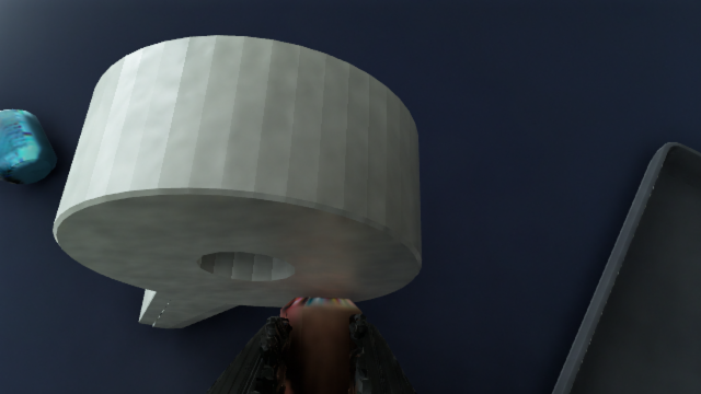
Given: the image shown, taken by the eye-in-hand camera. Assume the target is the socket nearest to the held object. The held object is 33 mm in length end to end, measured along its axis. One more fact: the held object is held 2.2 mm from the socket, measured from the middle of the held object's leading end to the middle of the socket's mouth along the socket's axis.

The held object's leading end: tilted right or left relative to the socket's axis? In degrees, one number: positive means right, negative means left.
-2

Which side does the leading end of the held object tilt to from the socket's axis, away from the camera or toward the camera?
Toward

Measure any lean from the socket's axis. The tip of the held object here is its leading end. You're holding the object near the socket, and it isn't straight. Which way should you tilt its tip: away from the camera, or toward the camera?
away

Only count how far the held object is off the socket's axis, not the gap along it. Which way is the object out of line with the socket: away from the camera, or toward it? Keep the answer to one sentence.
It is out of line away from the camera.

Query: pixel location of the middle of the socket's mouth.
[246, 267]

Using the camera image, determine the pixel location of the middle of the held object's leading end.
[322, 298]

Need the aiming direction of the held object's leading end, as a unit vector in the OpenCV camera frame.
[0.03, -0.97, 0.25]

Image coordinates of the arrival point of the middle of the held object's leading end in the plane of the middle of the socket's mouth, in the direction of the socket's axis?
[322, 288]
